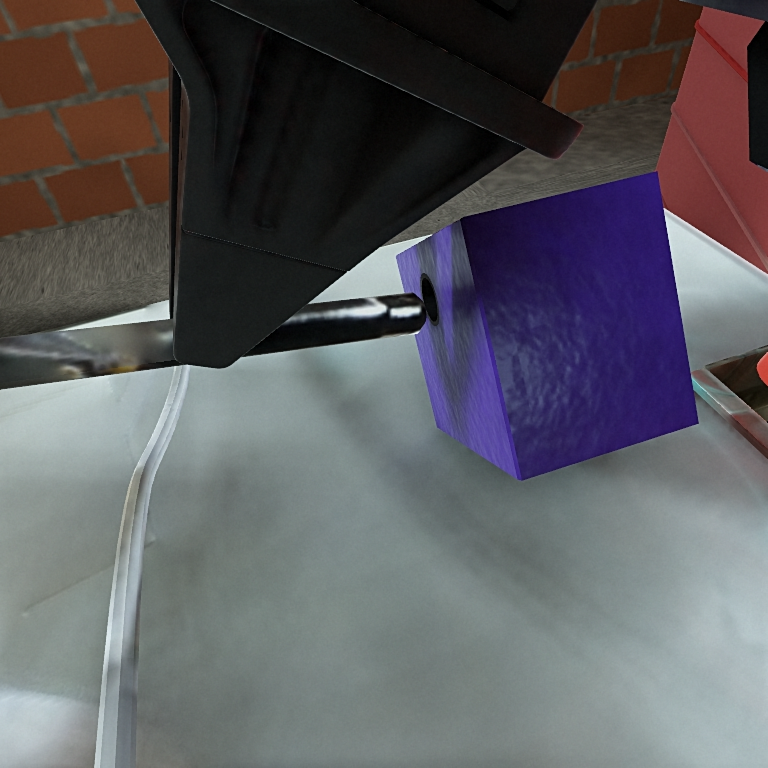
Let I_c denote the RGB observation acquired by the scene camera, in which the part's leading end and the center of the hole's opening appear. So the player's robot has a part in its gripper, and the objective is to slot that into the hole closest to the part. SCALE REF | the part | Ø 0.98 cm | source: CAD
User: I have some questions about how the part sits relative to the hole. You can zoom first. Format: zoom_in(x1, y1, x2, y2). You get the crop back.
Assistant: zoom_in(260, 170, 500, 410)
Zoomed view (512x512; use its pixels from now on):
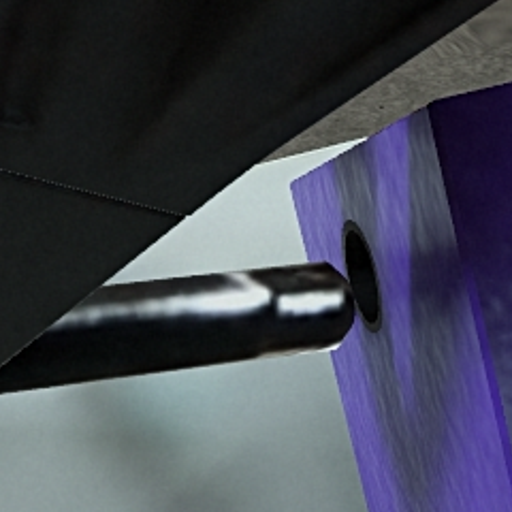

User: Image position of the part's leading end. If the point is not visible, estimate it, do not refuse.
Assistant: (344, 303)

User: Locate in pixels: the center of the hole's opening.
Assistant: (361, 277)

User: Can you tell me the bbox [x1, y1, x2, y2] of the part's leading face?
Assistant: [330, 264, 360, 342]

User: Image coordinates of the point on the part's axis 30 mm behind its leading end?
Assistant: (80, 335)

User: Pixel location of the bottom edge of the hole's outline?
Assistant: (372, 324)

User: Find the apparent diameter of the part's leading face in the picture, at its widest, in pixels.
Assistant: 79 px

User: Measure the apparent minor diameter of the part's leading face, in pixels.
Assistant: 30 px

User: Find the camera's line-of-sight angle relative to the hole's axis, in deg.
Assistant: 74°

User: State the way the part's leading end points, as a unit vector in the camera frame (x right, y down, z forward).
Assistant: [0.94, -0.15, 0.29]

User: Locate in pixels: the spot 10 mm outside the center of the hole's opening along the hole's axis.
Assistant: (277, 298)

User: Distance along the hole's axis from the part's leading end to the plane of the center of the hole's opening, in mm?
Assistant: 3.0 mm

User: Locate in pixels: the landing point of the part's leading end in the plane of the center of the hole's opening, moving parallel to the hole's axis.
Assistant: (369, 297)

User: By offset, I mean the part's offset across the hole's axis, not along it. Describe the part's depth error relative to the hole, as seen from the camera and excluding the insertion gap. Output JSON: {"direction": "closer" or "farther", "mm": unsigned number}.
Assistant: {"direction": "closer", "mm": 1.3}

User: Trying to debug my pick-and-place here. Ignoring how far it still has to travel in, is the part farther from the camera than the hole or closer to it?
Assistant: Closer

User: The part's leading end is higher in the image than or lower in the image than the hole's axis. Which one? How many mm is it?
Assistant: lower, 2.4 mm

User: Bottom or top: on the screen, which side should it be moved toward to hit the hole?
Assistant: top

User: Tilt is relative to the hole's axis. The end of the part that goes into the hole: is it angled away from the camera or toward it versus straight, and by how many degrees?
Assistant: Away from the camera, 7°

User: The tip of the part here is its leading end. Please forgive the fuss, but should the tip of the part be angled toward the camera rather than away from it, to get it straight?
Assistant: Yes

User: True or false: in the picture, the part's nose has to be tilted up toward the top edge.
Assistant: True
